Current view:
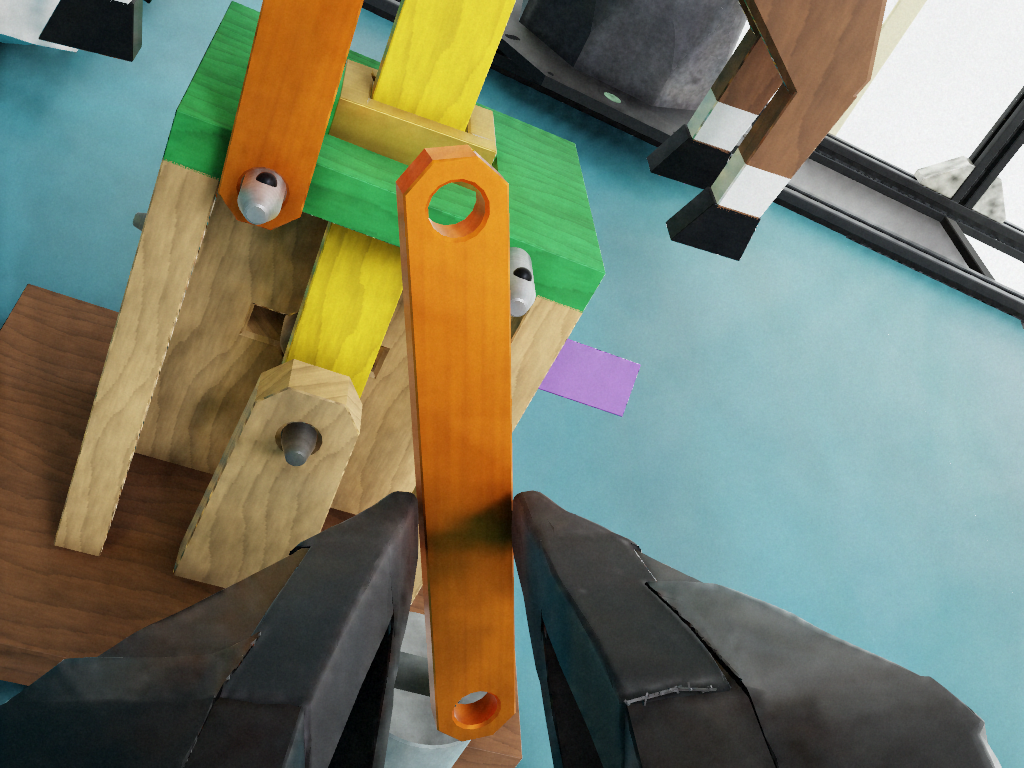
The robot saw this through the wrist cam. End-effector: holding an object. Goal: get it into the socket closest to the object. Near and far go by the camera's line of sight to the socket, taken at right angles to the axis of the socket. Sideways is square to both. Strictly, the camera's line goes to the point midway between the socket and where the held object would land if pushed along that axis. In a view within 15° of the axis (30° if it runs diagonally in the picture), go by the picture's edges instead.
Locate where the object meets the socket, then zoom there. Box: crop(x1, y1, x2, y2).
crop(300, 348, 720, 768)
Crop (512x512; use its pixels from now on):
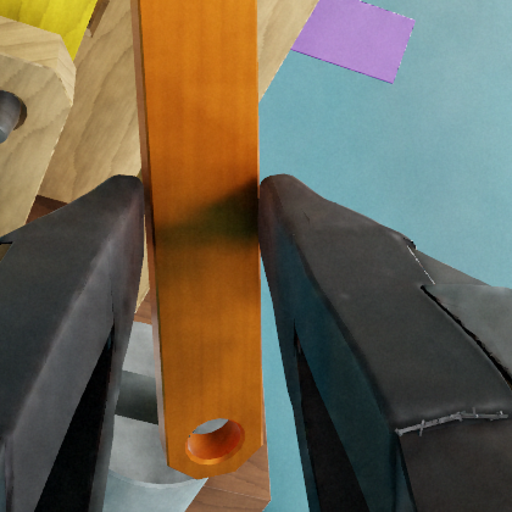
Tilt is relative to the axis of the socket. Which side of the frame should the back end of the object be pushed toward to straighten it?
Right
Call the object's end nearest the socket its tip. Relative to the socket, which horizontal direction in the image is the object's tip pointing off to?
Right
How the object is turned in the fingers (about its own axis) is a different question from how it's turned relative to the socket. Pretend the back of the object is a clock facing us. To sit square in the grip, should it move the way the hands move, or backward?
It should move the way the hands move, 14°.
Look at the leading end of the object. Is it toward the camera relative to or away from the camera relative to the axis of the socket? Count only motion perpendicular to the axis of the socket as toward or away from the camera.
Toward
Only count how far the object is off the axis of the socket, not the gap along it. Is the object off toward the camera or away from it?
toward
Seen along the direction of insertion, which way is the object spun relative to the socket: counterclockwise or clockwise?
It's spun counterclockwise.
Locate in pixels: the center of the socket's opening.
[144, 398]
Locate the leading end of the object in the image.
[211, 461]
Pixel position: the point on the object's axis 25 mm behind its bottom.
[206, 330]
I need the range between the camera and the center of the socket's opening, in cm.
20.3 cm
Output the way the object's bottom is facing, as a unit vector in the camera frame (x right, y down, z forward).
[0.01, 0.87, 0.49]
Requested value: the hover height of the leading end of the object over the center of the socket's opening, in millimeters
3.6
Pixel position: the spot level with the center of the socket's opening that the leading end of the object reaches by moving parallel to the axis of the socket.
[201, 475]
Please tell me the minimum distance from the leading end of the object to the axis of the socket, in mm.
14.7
